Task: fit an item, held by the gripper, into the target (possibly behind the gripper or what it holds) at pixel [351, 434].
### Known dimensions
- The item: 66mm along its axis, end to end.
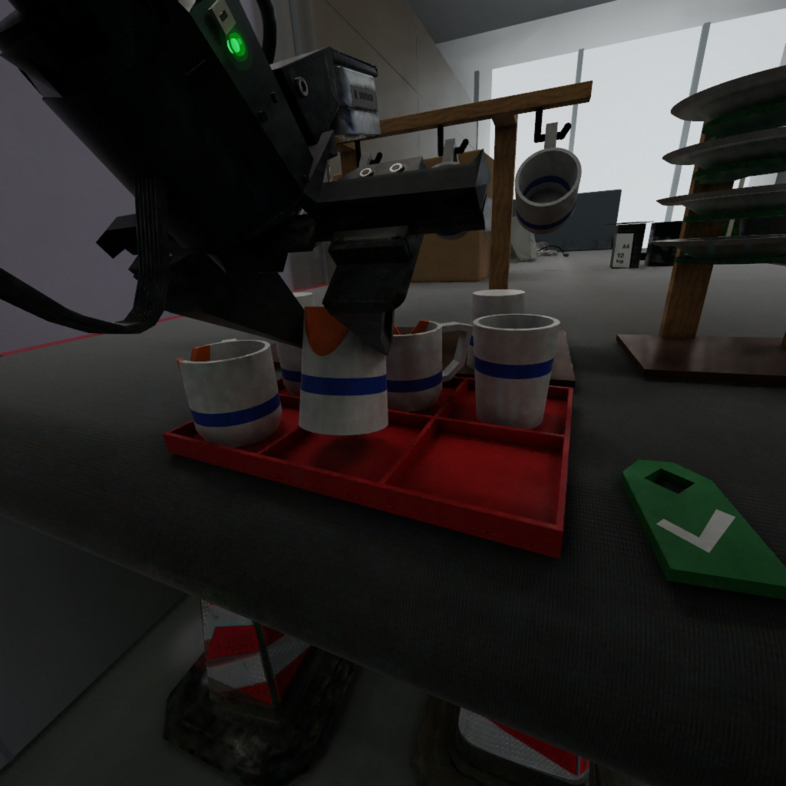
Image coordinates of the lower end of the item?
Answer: (344, 422)
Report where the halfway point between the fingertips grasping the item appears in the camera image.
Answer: (351, 349)
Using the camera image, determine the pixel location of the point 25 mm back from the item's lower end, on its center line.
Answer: (344, 380)
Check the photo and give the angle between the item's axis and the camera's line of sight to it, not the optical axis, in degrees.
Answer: 75.1 degrees
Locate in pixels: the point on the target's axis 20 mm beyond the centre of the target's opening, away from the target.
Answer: (348, 404)
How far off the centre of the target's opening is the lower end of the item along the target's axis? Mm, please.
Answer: 9.1 mm
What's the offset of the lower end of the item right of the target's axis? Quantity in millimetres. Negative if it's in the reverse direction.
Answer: -3.7
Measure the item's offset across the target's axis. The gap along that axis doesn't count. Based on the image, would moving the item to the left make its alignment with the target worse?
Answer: Yes
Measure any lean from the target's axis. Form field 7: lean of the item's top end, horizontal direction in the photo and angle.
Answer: Right, 6.5°
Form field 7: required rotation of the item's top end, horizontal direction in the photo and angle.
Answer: Left, 6.5°
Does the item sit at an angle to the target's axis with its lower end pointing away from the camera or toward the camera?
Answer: Toward
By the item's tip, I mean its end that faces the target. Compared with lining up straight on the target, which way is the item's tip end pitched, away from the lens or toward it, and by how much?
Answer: Toward the lens, 10.6°
